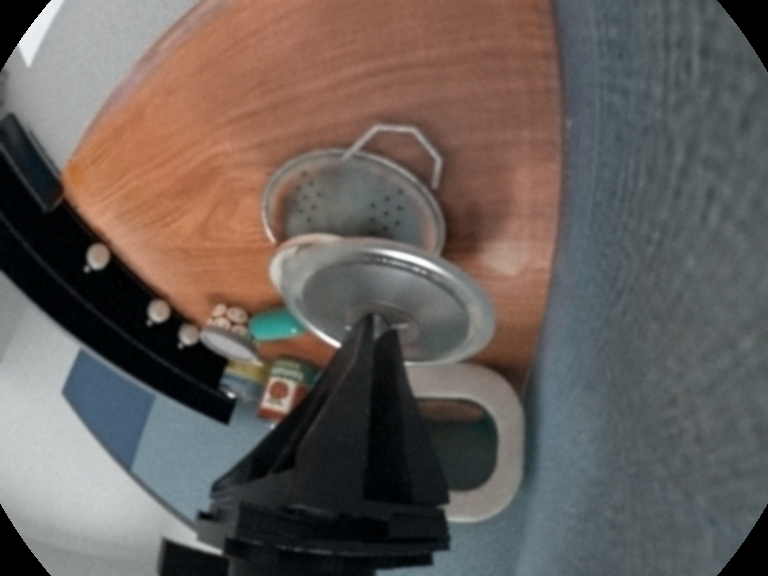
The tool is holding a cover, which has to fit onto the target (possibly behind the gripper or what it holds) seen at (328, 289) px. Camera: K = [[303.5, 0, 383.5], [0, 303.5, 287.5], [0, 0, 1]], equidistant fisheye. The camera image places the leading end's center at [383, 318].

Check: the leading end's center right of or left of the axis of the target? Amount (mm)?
Right, 29.2 mm

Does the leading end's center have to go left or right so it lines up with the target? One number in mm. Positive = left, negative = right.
29.2

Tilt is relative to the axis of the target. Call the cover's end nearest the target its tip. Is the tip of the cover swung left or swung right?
It's swung right.
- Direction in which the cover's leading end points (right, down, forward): [0.21, -0.79, 0.58]
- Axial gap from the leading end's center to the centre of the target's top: 7.3 mm
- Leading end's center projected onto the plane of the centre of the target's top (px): [386, 305]
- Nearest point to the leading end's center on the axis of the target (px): [323, 301]
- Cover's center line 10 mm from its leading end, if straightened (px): [380, 336]
